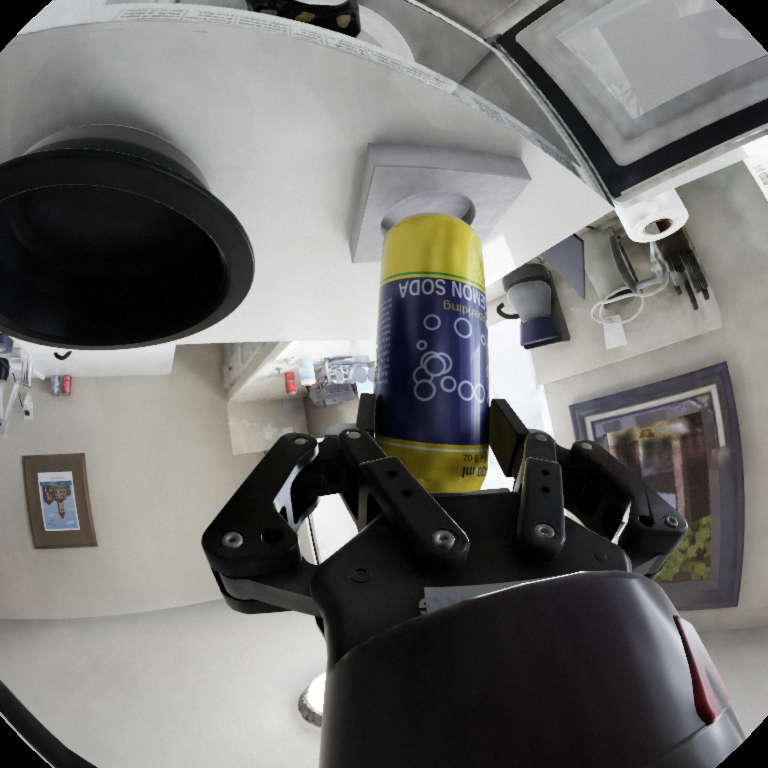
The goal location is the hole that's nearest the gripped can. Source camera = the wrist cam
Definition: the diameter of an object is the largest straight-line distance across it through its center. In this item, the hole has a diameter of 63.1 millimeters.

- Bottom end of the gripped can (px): (431, 237)
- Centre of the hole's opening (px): (428, 221)
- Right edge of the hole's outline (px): (475, 210)
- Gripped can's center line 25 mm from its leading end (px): (432, 273)
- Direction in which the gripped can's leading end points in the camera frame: [0.05, -0.98, 0.21]
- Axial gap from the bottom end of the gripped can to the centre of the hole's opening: 19 mm
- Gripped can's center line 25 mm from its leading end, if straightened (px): (442, 273)
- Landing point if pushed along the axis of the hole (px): (424, 214)
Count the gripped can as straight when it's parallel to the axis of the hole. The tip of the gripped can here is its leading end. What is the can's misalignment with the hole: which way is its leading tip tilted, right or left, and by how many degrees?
Right, 12.3 degrees
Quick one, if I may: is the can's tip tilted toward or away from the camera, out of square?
Away
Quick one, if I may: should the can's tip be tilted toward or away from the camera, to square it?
Toward
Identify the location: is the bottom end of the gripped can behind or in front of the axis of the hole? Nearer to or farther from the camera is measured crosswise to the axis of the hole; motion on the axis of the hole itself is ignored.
In front
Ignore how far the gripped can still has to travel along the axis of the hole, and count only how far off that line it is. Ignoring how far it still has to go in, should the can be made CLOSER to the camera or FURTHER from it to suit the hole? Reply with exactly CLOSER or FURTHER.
FURTHER
